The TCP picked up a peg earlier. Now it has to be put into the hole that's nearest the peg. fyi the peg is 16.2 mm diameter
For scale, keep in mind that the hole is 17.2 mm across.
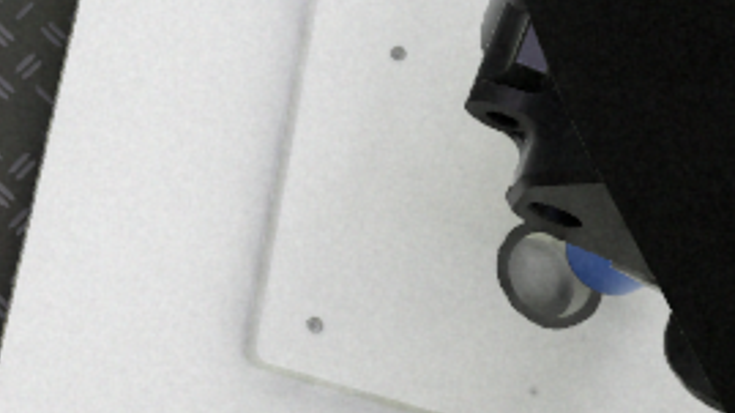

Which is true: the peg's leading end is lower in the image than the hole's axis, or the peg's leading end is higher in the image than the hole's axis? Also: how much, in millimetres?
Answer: 0.5 mm higher
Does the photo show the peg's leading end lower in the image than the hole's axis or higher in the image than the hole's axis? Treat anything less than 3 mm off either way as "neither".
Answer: neither
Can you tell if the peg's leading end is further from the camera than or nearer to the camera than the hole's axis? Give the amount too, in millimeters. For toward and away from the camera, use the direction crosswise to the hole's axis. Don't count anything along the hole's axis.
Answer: 8.3 mm further
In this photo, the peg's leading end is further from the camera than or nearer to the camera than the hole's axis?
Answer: further
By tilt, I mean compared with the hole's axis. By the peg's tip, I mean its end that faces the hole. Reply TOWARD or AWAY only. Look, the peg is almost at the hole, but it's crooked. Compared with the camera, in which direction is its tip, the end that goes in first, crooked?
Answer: AWAY
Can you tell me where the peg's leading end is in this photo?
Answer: (608, 255)
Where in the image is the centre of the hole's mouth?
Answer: (550, 274)
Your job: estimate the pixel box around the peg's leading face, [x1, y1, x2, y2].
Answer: [565, 214, 652, 296]
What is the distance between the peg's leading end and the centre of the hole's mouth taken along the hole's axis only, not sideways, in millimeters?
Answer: 9.1
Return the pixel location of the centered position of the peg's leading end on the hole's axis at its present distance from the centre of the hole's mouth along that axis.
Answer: (571, 268)
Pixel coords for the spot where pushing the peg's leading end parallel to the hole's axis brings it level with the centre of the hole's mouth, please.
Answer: (586, 261)
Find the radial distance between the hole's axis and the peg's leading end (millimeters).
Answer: 8.3
